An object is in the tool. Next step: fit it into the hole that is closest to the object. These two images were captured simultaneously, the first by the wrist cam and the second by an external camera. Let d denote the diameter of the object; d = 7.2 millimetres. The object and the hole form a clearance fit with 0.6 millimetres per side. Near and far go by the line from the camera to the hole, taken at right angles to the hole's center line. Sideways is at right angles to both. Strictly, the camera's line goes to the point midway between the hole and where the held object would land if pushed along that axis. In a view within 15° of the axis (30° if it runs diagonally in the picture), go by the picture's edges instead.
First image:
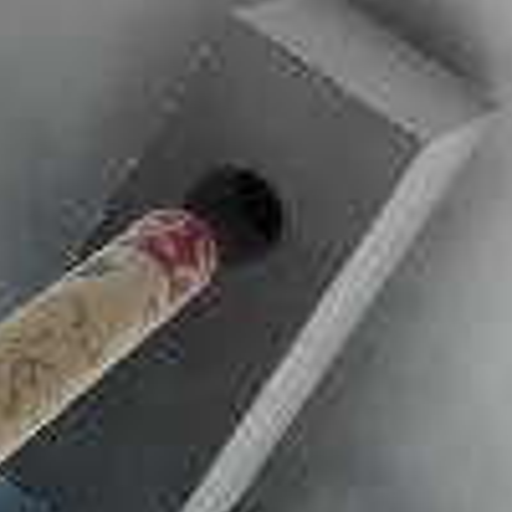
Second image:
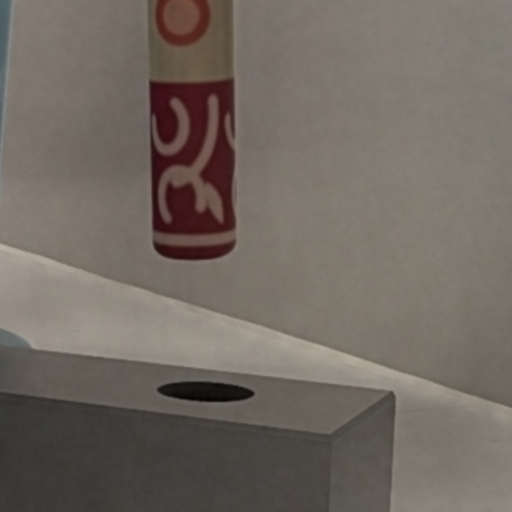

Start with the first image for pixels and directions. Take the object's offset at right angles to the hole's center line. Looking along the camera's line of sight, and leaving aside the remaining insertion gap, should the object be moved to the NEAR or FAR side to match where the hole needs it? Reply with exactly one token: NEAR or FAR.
NEAR
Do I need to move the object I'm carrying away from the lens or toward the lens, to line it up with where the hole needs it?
I need to move it toward the lens.
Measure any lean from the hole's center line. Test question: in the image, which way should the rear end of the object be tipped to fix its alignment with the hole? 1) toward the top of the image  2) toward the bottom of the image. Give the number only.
1
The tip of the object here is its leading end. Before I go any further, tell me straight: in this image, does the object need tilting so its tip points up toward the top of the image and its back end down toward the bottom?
No
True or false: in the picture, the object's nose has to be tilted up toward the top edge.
False
